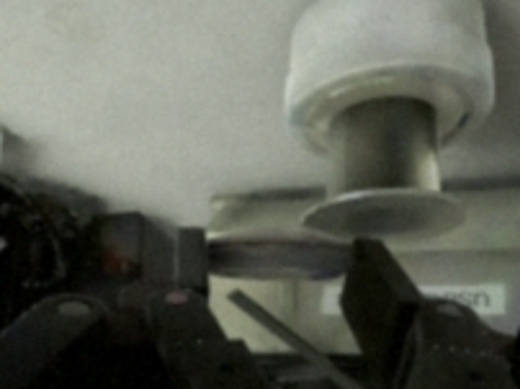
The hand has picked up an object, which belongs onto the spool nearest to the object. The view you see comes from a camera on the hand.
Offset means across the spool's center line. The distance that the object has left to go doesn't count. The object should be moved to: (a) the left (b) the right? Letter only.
b

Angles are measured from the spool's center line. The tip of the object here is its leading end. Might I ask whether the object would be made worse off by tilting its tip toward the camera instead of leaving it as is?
Yes

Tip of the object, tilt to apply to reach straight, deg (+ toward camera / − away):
-9°

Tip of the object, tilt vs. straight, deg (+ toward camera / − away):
9°

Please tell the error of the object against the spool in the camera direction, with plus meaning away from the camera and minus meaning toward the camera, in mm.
-8.4 mm
